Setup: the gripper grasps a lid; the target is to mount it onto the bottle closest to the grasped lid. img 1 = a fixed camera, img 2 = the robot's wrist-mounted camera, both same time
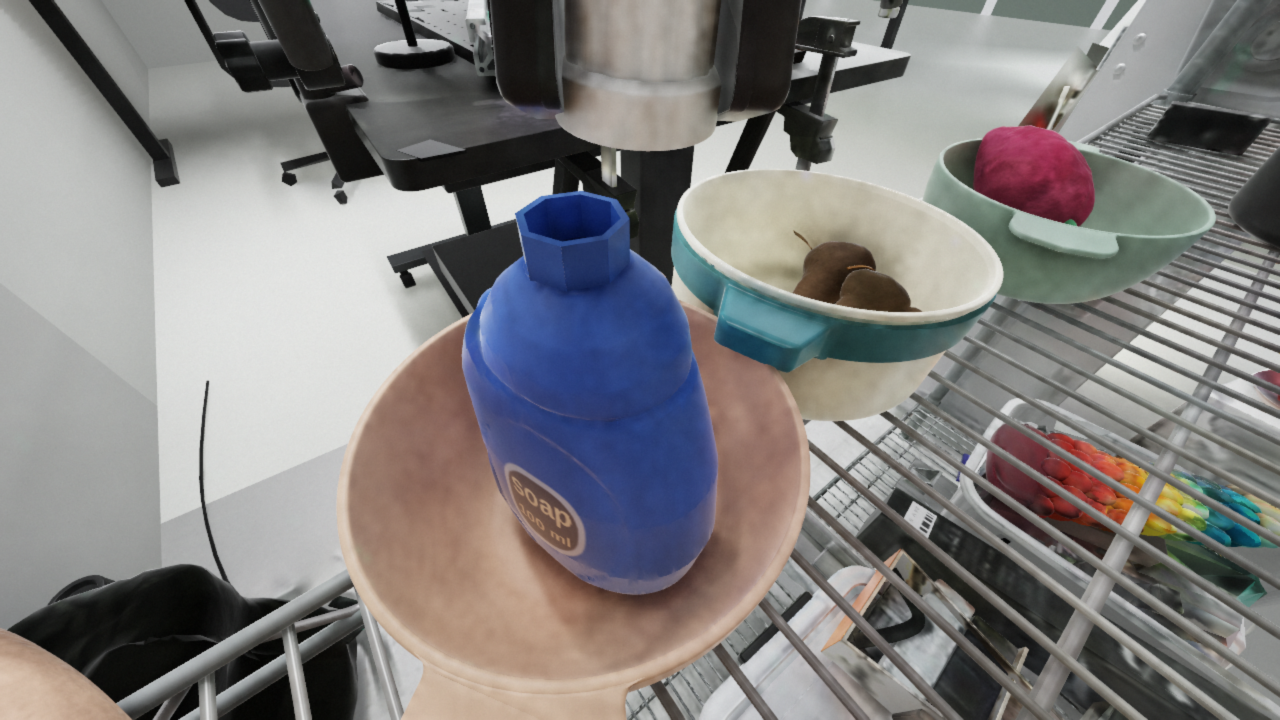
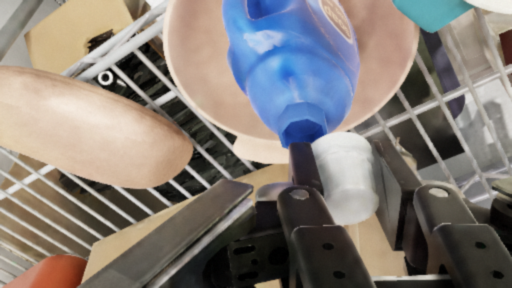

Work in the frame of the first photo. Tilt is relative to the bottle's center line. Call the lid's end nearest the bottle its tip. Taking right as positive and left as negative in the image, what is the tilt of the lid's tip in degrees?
-4°

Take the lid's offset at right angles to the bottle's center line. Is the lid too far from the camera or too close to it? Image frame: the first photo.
Too far from the camera, by 2 mm.

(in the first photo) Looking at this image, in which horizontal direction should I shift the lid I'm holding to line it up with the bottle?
To the left.
